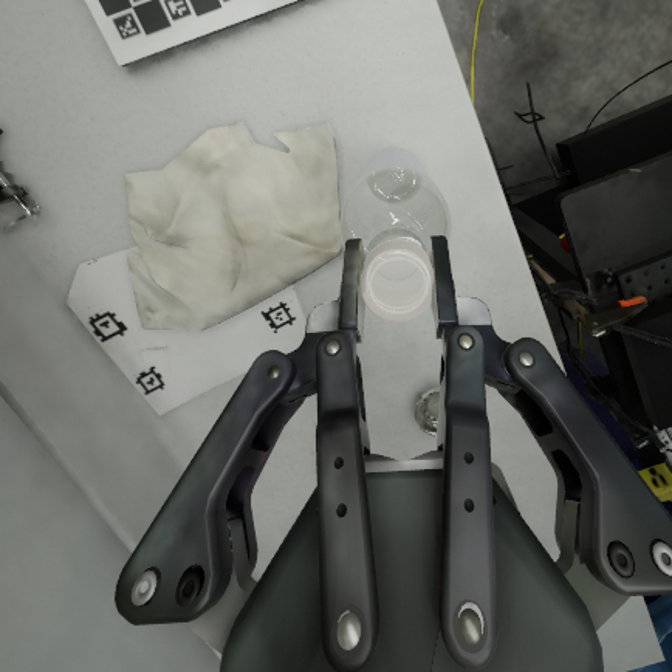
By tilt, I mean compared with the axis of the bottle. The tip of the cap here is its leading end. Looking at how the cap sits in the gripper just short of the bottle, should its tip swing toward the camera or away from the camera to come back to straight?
Its tip should swing 8° toward the camera.
